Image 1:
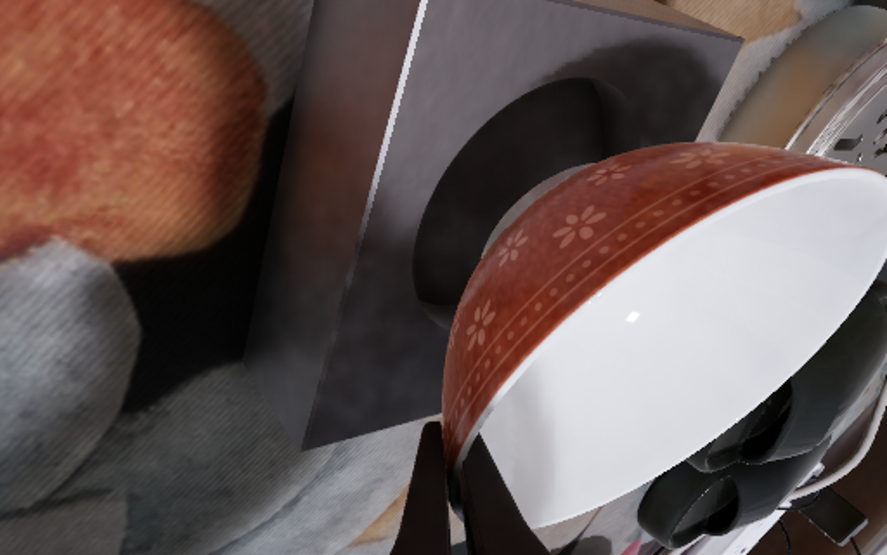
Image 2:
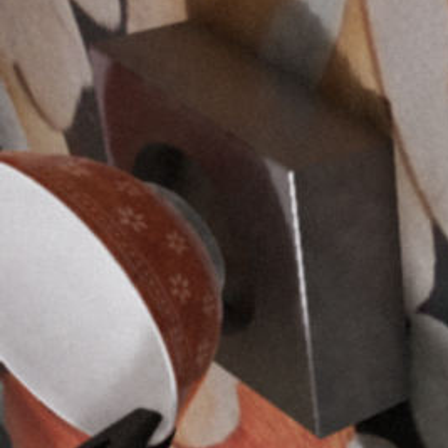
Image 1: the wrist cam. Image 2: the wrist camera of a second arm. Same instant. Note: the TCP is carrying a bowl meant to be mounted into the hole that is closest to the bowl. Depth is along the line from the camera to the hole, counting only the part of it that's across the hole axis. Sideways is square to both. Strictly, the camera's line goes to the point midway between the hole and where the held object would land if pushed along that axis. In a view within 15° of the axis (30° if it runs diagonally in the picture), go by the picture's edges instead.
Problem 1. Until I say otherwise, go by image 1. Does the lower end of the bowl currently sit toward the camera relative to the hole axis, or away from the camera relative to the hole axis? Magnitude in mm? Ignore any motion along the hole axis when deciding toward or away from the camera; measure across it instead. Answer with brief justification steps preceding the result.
Image 1: leading end at (557, 236), hole at (534, 217)
Image 2: leading end at (176, 240), hole at (192, 241)
Let g be the gap along the axis, d the offset away from image 1's camera, and s the offset downward in image 1
s ≈ 0.2 mm
In image 1 it looks 7.6 mm out along the axis: 0.81 g + 0.58 d = 7.6
In image 2 it looks 4.4 mm out along the axis: 0.92 g - 0.34 d - 0.19 s = 4.4
Solving: g = 6.4 mm, d = 4.2 mm
Answer: 4.2 mm away
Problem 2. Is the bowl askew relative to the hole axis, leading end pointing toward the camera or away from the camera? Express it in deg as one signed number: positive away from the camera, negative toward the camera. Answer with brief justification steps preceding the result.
If it were straight, the bowl would be seen about 57° from end-on
It's seen about 57° from end-on
Its rear end leans 57 - 57 = 0°
Answer: 0
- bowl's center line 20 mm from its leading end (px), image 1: (603, 290)
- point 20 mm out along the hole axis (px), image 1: (588, 259)
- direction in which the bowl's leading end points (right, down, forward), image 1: [-0.45, -0.68, 0.58]
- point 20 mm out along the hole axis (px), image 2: (136, 260)
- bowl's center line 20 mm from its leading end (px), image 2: (126, 267)
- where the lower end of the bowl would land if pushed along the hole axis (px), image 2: (194, 234)
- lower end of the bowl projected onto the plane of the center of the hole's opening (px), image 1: (541, 223)
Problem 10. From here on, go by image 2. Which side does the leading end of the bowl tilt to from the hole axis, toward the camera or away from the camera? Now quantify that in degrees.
5° away
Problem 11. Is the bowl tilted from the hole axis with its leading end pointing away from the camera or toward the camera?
away
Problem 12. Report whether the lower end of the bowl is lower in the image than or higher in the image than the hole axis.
higher
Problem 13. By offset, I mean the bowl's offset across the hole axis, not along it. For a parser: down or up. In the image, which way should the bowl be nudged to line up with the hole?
down
